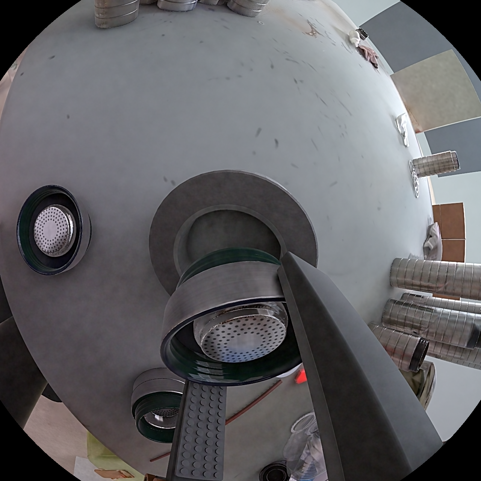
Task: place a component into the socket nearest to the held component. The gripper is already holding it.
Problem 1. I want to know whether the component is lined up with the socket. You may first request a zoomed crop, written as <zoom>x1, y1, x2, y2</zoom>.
<zoom>100, 110, 350, 360</zoom>
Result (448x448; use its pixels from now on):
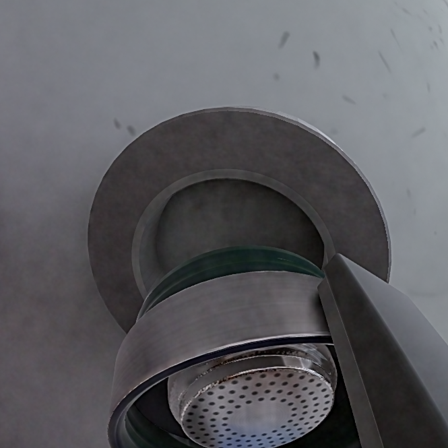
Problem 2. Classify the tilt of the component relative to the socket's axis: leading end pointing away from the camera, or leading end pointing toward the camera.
Toward
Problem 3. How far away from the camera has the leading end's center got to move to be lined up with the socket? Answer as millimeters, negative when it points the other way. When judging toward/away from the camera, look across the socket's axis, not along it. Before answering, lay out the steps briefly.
Leading end at [240, 332], socket at [230, 274]
Gap along the axis ≈ 14.8 mm
Pushed straight in, it lands at [246, 305]
Its miss has a component of 25.3 px away from the camera
Scale that way ≈ 2.65 px/mm
Offset = 25.3 / 2.65 = 9.5 mm
So: -9.5
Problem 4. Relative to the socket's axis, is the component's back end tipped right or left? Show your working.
Leading end at [240, 332]
30 mm back along its center line: [259, 418]
If it were straight, that would be at [223, 409]
The difference has a component of 38.4 px right
At about 4.34 px/mm, that's 38.4 / 4.34 = 8.8 mm
Its back end leans asin(8.8 / 30) = 17° that way, so its leading end points left
So: Right
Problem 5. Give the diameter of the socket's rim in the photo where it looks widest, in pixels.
192 px
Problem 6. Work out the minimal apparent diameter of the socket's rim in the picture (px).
167 px
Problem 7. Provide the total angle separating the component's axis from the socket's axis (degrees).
17°
